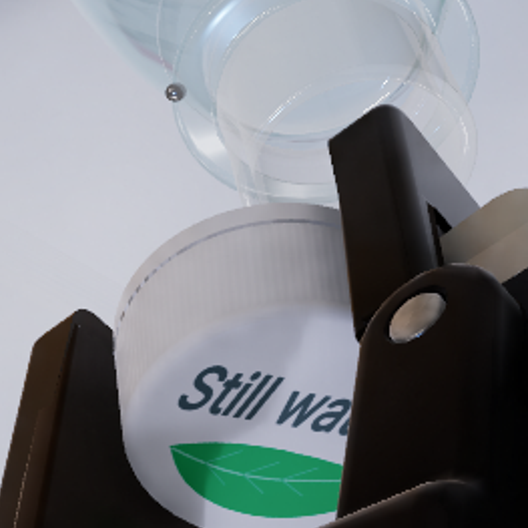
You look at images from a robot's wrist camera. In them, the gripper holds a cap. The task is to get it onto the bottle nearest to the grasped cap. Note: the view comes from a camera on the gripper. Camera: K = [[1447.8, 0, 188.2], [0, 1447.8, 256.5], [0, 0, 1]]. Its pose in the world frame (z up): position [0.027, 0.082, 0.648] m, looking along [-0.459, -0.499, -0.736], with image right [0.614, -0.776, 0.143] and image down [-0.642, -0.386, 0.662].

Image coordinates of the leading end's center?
[272, 328]
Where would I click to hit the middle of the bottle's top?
[359, 170]
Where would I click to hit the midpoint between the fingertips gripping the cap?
[258, 282]
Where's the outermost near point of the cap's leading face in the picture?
[230, 207]
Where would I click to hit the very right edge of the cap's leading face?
[428, 286]
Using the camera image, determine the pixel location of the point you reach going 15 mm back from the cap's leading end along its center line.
[290, 432]
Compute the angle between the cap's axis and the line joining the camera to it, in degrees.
42.0°
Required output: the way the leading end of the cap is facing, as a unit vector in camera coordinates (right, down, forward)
[-0.07, -0.62, 0.78]
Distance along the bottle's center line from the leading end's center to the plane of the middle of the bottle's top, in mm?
9.6 mm
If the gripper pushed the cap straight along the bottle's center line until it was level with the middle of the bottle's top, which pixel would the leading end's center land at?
[256, 266]
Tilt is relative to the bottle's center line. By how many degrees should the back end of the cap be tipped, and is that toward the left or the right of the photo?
3.3°, toward the right.
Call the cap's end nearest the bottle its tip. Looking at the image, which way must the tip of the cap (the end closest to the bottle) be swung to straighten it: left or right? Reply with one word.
left
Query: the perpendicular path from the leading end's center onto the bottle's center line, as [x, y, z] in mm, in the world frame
[15.9, -0.8, 0.0]
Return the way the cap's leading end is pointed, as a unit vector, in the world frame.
[0.00, -0.10, -1.00]
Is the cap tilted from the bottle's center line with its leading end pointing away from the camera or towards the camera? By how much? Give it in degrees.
away, 4.5°
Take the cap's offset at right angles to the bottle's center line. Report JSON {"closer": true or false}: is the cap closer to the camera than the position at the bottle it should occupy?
{"closer": false}
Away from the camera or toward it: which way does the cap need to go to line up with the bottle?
toward
